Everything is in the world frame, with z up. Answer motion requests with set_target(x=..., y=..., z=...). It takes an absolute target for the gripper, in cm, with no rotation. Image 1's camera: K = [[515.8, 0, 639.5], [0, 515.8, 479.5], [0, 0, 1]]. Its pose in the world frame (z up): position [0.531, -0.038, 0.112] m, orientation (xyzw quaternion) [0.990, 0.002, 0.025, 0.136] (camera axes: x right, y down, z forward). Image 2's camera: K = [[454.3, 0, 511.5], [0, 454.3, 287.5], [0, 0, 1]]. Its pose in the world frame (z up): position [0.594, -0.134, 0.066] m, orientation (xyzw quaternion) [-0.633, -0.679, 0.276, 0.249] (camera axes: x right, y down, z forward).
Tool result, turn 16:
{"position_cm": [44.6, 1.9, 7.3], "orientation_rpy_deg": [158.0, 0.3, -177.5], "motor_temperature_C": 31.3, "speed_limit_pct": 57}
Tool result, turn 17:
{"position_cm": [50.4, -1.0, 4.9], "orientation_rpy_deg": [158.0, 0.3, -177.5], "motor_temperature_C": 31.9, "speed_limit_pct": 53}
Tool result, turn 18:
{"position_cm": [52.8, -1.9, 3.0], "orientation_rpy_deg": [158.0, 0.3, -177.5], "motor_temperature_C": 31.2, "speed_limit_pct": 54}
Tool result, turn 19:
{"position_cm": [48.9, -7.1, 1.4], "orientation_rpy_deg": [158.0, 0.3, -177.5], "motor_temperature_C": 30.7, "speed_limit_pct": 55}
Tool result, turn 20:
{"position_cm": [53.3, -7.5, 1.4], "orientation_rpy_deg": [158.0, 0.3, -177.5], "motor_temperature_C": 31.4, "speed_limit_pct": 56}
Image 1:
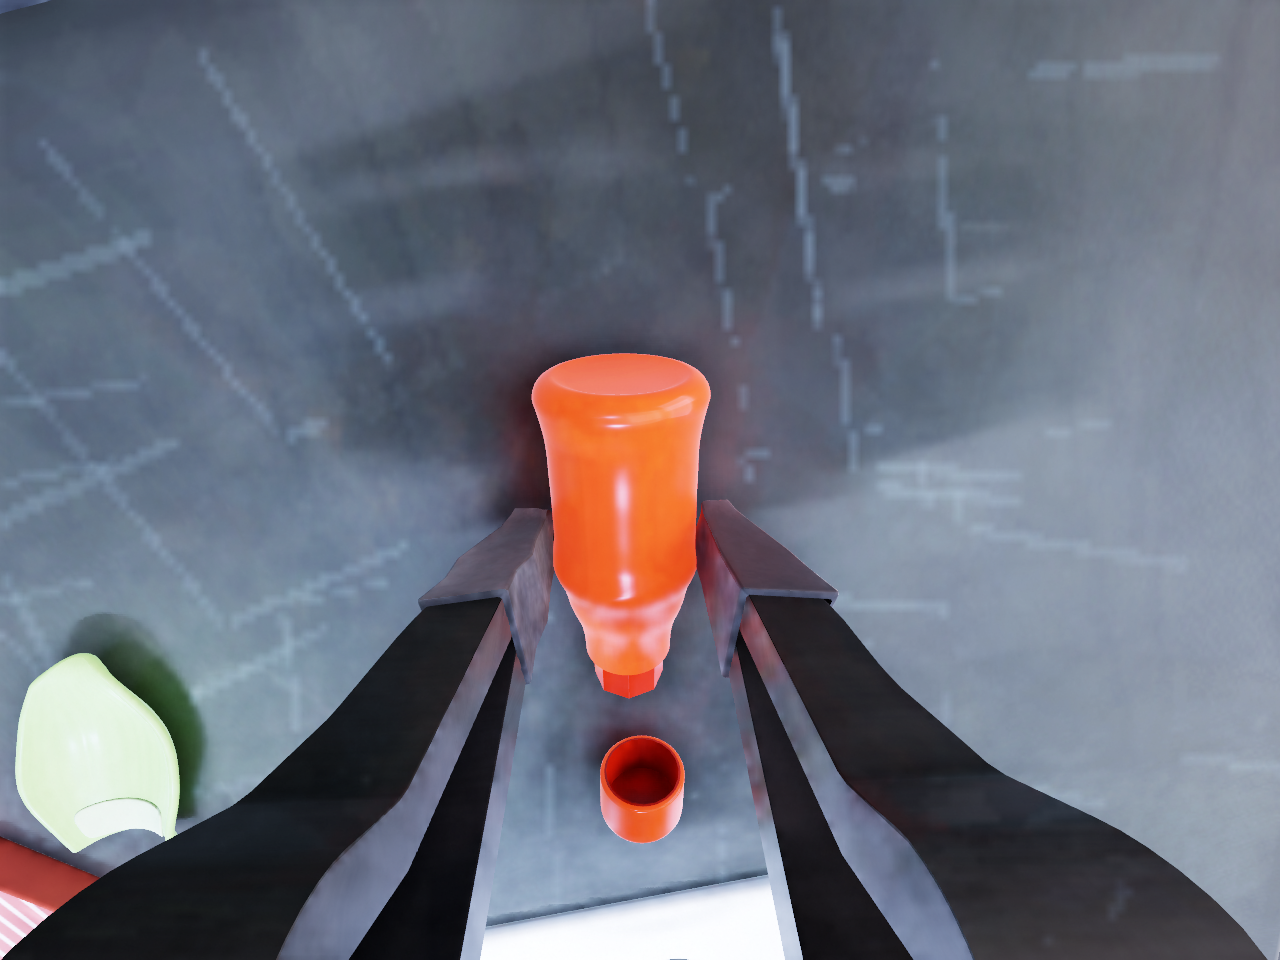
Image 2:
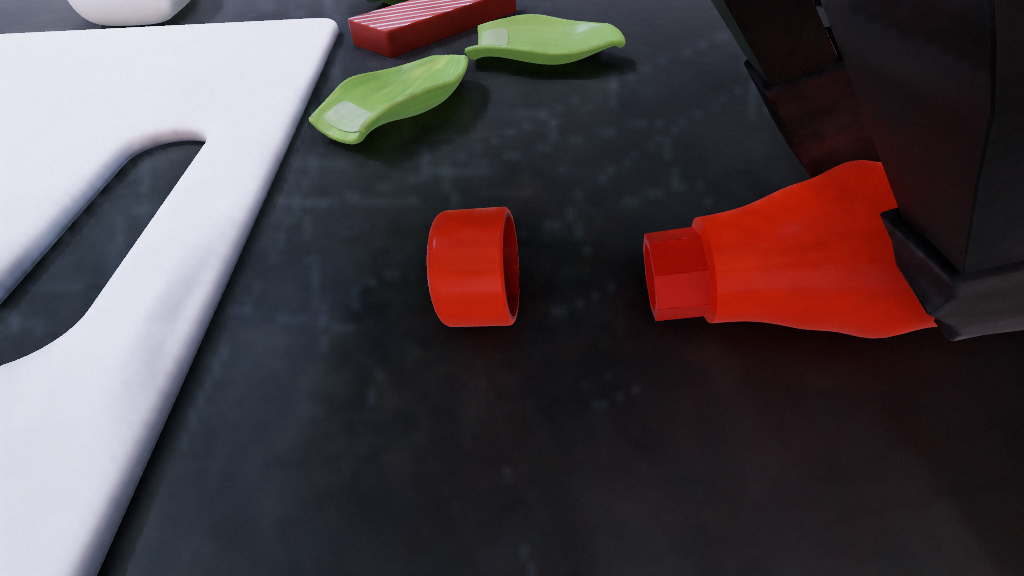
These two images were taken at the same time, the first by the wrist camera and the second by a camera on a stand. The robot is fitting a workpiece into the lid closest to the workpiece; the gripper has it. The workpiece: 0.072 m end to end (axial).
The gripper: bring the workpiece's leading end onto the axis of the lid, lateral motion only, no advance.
set_target(x=53.6, y=-7.6, z=2.1)

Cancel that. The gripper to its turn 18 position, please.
set_target(x=52.8, y=-1.9, z=3.0)
